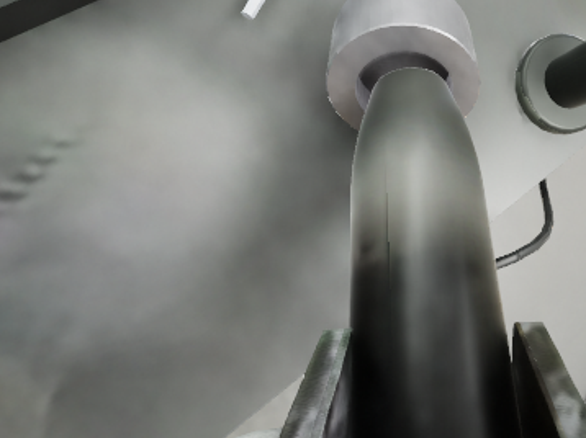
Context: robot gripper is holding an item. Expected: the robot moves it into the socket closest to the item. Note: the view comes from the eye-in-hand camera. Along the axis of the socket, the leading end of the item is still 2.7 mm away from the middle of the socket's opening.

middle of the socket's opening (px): [404, 92]
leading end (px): [410, 89]
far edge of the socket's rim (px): [406, 126]
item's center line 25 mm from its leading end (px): [415, 154]
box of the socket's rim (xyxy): [355, 51, 453, 125]
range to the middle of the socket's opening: 14.2 cm
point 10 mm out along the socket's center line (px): [405, 112]
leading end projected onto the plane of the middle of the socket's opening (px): [410, 84]
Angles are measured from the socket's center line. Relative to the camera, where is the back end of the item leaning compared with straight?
Away from the camera
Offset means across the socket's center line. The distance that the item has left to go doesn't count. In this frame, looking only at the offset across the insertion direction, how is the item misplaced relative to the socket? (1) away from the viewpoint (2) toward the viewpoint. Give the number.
2
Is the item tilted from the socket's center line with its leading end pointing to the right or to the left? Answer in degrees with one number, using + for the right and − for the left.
-1
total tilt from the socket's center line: 11°
